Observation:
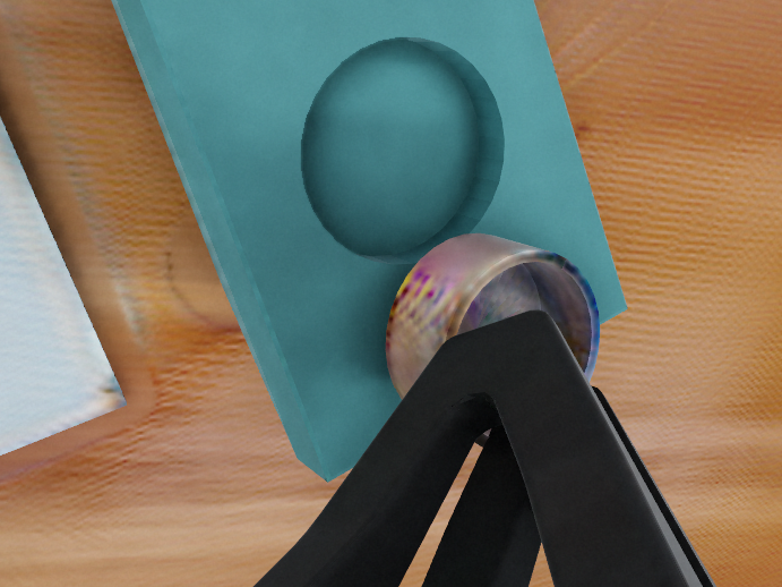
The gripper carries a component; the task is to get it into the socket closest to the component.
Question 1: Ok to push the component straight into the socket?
Not yet. Swing the component's back end 8° closer to the camera, pivoting on its leading end. Shift the component 0.0210 m up in the image and 0.0124 m closer to the camera. Then push it straight in.
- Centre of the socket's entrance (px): (406, 151)
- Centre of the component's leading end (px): (466, 328)
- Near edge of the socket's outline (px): (306, 116)
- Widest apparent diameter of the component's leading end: 195 px
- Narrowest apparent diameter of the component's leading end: 147 px
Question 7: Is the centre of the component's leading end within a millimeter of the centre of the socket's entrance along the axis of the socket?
No
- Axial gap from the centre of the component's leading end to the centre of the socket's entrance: 0.0090 m
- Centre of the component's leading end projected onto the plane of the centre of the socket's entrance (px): (435, 315)
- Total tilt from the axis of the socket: 8°
